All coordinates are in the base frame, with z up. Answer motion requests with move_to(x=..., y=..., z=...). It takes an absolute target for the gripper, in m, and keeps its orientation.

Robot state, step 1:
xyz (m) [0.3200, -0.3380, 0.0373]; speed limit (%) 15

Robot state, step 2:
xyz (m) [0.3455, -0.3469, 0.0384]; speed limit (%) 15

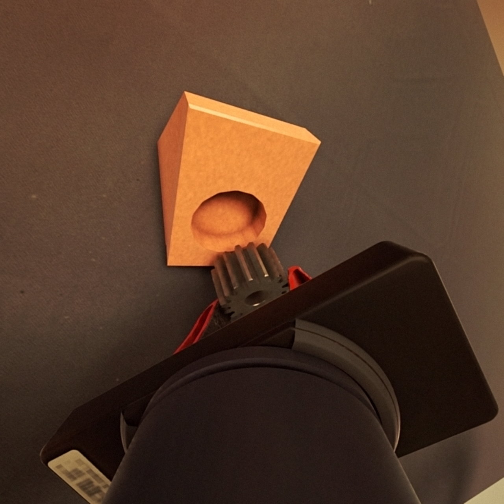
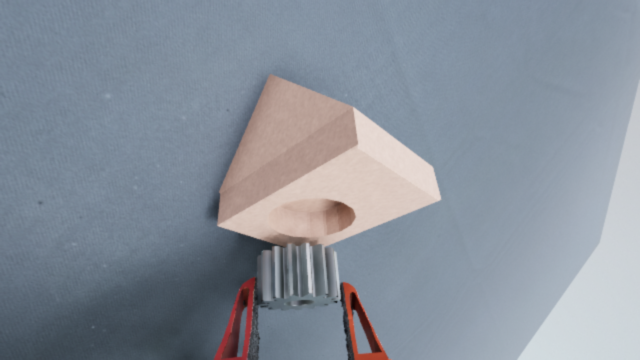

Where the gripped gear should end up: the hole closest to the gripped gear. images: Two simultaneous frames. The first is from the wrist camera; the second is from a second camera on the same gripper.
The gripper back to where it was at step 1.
move_to(x=0.3200, y=-0.3380, z=0.0373)
